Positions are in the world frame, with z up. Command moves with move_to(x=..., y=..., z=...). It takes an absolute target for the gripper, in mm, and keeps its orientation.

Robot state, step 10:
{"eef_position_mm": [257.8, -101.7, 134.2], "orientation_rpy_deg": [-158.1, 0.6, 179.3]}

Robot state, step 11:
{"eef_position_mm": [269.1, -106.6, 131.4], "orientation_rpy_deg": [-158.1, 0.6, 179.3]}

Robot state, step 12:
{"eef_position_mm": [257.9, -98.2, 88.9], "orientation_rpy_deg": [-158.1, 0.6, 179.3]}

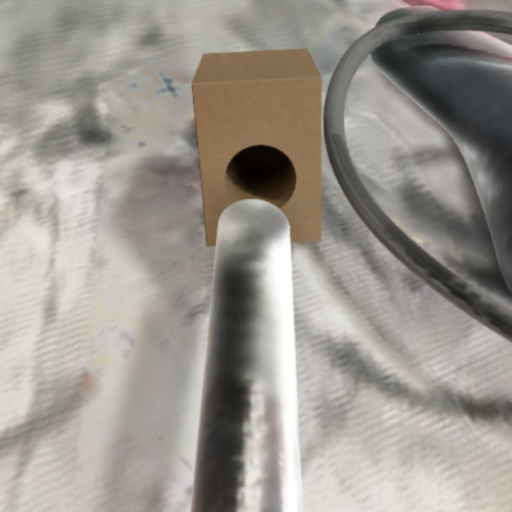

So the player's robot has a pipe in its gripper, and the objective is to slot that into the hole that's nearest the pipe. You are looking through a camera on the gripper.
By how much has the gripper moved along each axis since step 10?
[0.1, 3.5, -45.3]
